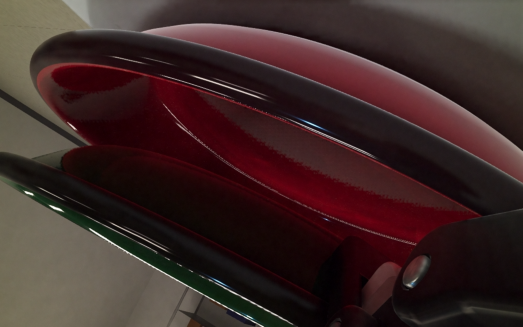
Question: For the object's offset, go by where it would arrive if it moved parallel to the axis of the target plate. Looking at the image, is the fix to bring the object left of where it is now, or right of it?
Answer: The fix is to bring it right.

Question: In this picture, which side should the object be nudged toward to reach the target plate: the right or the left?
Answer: It should be nudged toward the right.

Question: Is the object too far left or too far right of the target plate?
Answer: left

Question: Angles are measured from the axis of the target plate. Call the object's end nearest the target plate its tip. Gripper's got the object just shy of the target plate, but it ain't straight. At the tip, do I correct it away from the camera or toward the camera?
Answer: Toward

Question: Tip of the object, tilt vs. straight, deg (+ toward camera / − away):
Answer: -4.7°

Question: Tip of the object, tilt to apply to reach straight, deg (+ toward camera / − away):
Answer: 4.7°

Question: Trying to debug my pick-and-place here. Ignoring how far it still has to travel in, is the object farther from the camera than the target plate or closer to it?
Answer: Farther

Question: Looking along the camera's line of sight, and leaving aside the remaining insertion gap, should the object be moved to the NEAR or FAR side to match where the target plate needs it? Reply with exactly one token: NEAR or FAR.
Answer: NEAR

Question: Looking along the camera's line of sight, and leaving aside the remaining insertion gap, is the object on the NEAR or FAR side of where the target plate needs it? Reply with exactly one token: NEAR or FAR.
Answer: FAR
